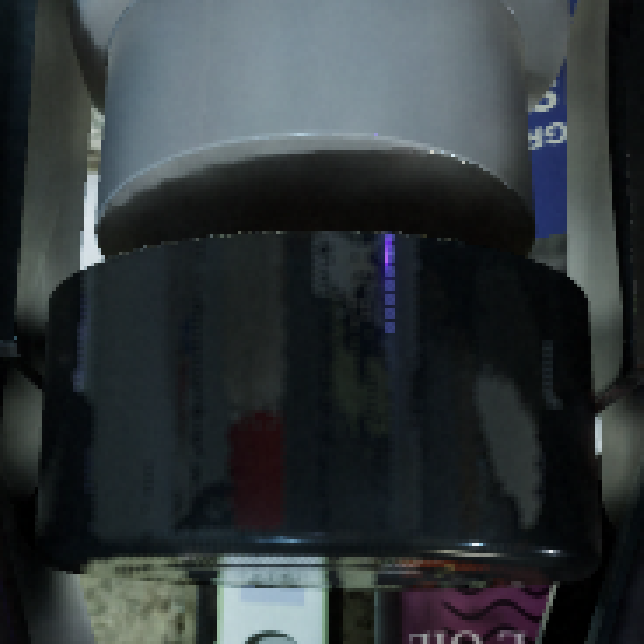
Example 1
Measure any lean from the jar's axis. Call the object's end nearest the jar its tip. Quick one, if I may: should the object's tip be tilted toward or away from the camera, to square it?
Away
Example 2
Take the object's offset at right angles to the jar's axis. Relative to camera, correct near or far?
Far
